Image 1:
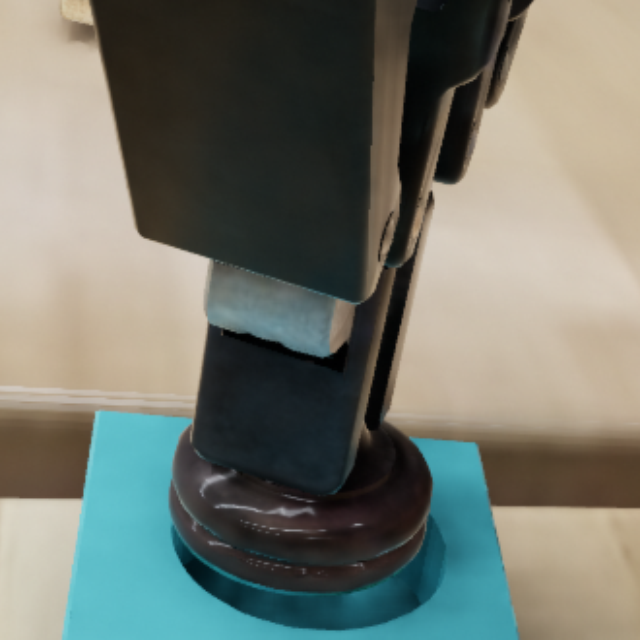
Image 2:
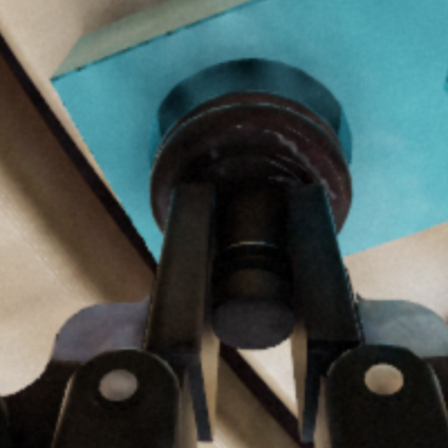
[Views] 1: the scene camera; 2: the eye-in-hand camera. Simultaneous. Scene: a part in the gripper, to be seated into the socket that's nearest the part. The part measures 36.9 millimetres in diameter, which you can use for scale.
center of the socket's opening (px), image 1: (310, 538)
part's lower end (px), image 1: (296, 520)
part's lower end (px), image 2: (250, 173)
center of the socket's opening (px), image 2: (250, 155)
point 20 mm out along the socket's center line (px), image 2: (251, 220)
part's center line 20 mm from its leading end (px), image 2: (251, 241)
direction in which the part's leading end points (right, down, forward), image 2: [0.00, -0.43, 0.90]
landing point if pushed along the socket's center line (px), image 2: (250, 166)
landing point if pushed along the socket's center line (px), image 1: (294, 533)
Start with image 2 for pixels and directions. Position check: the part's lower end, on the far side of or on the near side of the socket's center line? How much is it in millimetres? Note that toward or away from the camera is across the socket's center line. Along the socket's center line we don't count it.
2.5 mm to the far side
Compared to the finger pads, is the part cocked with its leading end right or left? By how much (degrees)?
0 degrees
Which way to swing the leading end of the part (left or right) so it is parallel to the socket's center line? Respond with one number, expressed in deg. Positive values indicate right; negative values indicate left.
0
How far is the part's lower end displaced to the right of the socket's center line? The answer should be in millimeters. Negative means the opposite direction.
-0.1
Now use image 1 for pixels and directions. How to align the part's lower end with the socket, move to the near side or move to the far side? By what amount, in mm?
0.6 mm to the near side
